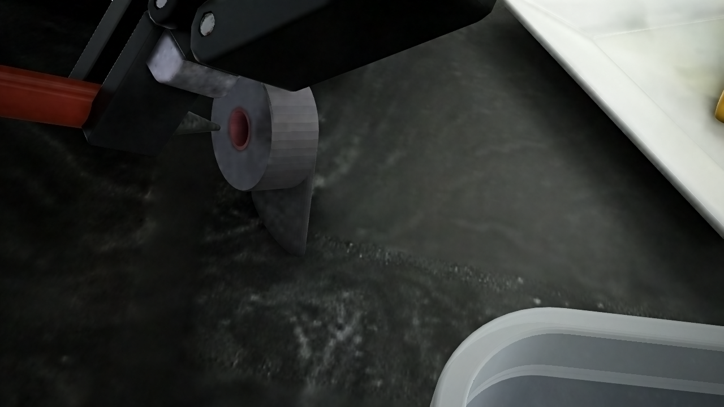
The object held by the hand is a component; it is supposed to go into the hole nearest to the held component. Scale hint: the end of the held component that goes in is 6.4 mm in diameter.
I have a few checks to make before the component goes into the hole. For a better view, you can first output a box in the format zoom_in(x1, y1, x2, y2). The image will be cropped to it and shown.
zoom_in(160, 60, 270, 170)
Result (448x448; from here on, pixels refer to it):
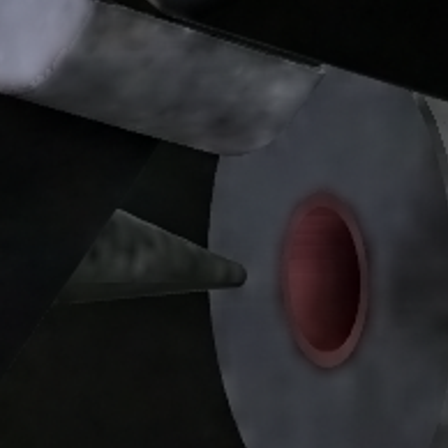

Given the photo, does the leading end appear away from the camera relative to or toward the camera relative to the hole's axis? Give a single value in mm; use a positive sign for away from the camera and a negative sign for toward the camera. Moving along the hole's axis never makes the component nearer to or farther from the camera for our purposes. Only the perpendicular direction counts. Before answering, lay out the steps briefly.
Leading end at [243, 277], hole at [323, 279]
Gap along the axis ≈ 7.6 mm
Pushed straight in, it lands at [335, 275]
Its miss has a component of 12.1 px toward the camera
Scale that way ≈ 6.53 px/mm
Offset = 12.1 / 6.53 = 1.9 mm
=> -1.9

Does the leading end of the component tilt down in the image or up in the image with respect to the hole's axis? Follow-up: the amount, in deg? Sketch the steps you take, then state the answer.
Leading end at [243, 277]
10 mm back along its center line: [128, 257]
If it were straight, that would be at [116, 279]
The difference has a component of 21.7 px up in the image
At about 14.11 px/mm, that's 21.7 / 14.11 = 1.5 mm
Its tail end leans asin(1.5 / 10) = 9° that way, so its leading end points down in the image
=> Down, 9°

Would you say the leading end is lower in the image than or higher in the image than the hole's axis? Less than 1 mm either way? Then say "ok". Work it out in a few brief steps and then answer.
Leading end at [243, 277], hole at [323, 279]
Gap along the axis ≈ 7.6 mm
Pushed straight in, it lands at [335, 275]
Its miss has a component of 4.1 px up in the image
Scale that way ≈ 13.33 px/mm
Offset = 4.1 / 13.33 = 0.3 mm
=> ok

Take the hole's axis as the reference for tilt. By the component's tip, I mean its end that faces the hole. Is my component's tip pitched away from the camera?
Yes.

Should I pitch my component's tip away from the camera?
No.
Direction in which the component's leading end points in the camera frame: [0.67, 0.06, 0.74]
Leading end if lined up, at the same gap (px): [232, 281]
